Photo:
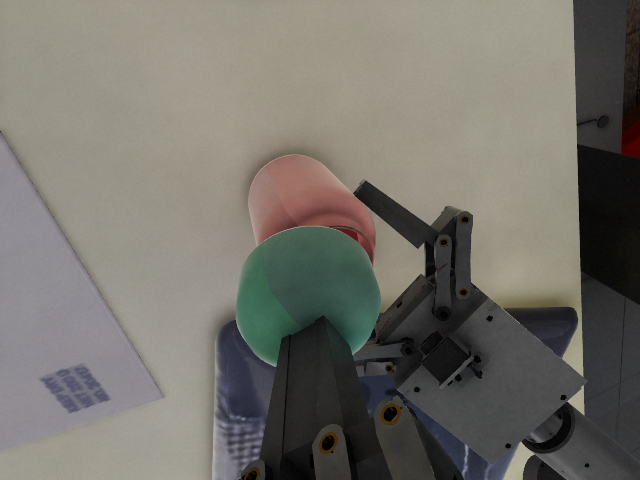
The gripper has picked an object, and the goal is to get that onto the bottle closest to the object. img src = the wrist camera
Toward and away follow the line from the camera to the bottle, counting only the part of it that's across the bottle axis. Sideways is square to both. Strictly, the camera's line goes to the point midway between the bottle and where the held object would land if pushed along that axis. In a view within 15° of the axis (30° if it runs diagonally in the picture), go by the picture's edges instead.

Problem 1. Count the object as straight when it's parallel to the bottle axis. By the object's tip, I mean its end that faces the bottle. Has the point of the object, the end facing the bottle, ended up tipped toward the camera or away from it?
Toward the camera
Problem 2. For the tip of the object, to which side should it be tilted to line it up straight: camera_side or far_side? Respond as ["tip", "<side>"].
["tip", "far_side"]
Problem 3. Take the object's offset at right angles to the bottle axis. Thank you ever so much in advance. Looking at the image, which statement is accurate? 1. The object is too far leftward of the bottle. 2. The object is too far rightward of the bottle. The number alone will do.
1
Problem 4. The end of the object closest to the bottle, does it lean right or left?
It leans right.
